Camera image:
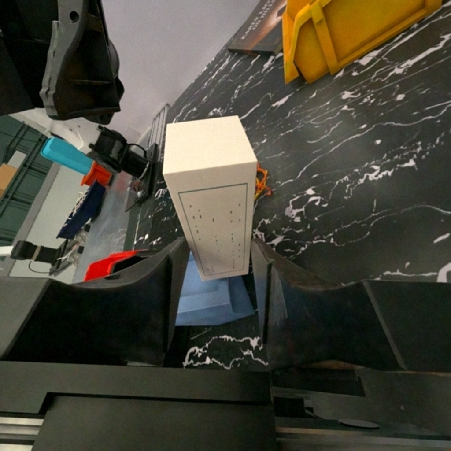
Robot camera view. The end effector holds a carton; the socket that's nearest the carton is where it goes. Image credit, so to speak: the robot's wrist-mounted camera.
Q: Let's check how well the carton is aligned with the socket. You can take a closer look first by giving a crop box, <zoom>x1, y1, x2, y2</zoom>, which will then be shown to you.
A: <zoom>90, 70, 370, 350</zoom>
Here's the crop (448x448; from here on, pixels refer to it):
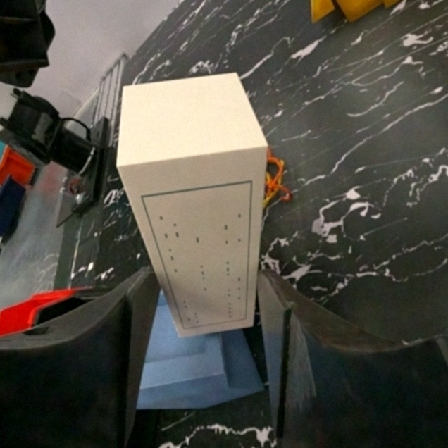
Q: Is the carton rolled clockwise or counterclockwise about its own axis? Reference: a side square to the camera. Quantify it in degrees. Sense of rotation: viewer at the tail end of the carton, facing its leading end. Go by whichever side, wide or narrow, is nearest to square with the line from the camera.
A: 1 degree counterclockwise
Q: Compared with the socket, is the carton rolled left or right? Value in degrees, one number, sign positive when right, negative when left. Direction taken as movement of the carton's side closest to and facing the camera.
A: 0
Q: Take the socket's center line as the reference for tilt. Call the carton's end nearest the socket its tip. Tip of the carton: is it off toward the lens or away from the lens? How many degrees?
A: Away from the lens, 12°
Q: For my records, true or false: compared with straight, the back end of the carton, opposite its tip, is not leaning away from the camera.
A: True
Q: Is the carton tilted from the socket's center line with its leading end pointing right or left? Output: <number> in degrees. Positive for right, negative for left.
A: -1
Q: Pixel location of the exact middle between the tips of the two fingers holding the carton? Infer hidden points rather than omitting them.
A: [208, 264]
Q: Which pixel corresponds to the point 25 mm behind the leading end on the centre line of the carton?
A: [207, 273]
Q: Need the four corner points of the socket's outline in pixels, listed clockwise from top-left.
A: [135, 299], [199, 287], [206, 352], [128, 366]
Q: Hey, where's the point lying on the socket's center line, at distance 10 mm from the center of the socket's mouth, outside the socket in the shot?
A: [163, 313]
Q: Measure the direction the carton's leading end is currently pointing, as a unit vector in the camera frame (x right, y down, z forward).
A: [0.05, 0.62, 0.78]
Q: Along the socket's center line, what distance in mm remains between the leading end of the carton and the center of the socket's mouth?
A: 14.1 mm
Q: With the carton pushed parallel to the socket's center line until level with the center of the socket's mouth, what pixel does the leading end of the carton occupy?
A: [213, 309]
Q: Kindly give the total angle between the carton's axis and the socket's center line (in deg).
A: 12
